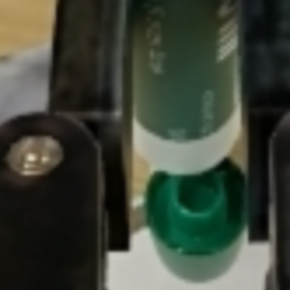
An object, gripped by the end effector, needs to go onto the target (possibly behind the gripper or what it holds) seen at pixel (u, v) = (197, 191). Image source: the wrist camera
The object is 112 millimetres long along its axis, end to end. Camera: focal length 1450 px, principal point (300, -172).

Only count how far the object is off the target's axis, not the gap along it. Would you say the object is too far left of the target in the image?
Yes

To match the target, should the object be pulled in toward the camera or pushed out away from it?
Pulled in

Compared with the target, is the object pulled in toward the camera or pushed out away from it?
Pushed out

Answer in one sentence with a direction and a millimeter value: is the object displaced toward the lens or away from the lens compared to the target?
It is displaced 7 mm away from the lens.

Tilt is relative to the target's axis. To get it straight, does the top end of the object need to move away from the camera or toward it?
Away
